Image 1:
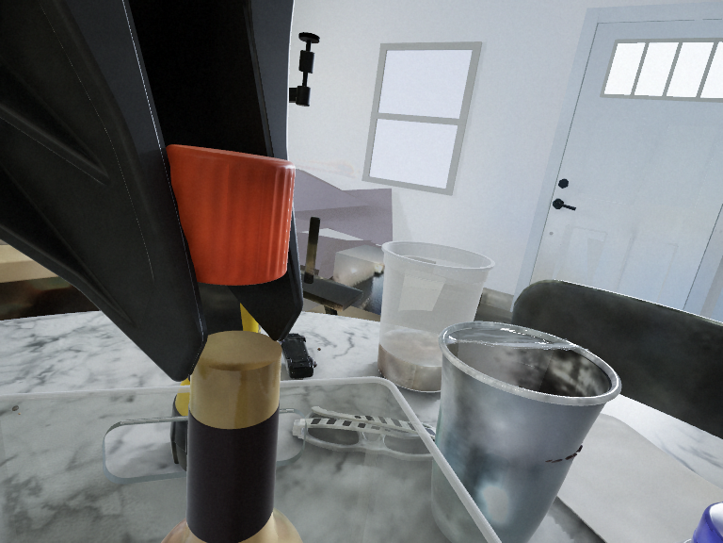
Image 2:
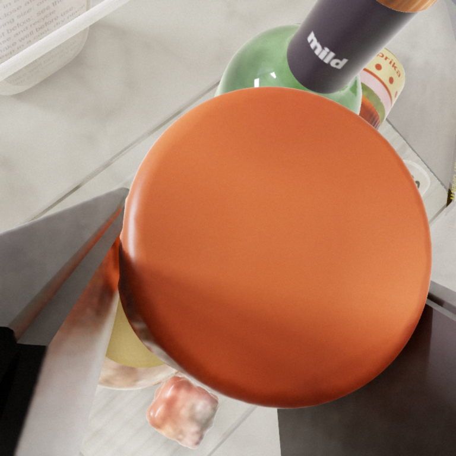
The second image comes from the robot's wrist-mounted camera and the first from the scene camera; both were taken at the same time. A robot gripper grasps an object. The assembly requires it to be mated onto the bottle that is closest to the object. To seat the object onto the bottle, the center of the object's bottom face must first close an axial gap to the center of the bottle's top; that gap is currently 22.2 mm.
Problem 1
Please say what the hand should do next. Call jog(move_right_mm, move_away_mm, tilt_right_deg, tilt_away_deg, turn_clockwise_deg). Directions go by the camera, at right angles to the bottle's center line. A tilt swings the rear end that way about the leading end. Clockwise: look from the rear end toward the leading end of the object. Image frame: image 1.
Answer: jog(3.0, 7.1, -1, 1, 0)
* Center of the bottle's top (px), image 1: (238, 348)
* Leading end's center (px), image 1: (227, 265)
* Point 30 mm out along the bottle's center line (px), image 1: (244, 222)
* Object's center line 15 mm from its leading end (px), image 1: (231, 190)
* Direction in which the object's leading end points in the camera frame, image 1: [-0.15, 0.95, 0.28]
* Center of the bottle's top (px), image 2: (146, 298)
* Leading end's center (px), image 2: (224, 270)
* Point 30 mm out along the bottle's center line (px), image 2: (164, 286)
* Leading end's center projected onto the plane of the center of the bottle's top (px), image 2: (194, 284)
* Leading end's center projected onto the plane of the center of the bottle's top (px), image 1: (223, 364)

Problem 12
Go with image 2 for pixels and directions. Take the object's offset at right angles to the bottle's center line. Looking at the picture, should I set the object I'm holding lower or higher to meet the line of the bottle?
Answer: lower
